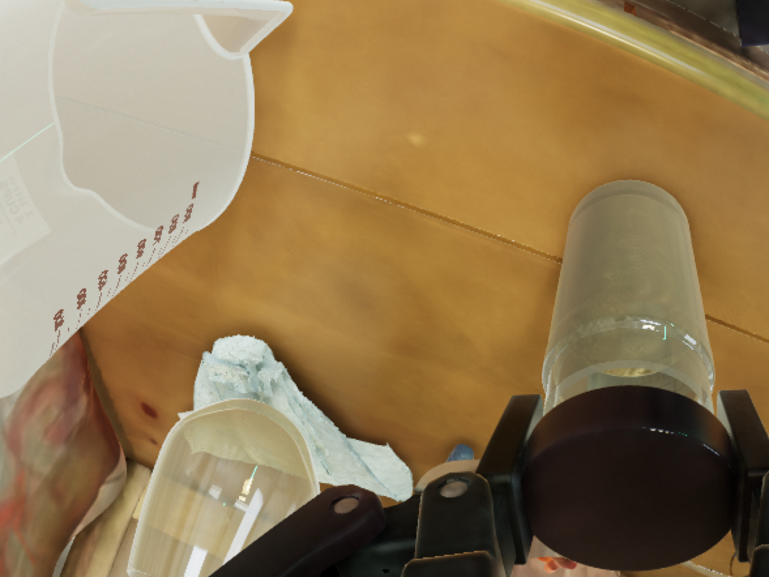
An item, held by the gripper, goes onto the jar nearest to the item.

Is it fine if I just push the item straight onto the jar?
No. Tilt the item's tail end 9 degrees further from the camera, pivoting on its leading end. Then guide it straight on.
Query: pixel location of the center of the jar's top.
(628, 422)
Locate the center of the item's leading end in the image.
(629, 467)
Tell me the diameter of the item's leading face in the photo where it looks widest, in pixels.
209 px
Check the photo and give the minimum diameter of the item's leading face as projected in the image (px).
147 px
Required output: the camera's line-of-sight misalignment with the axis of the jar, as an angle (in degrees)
50 degrees
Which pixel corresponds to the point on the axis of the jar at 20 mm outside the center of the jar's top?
(629, 497)
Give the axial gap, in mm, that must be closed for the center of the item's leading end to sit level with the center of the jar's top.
12.5 mm
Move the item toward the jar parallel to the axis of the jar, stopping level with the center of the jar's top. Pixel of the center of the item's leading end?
(629, 422)
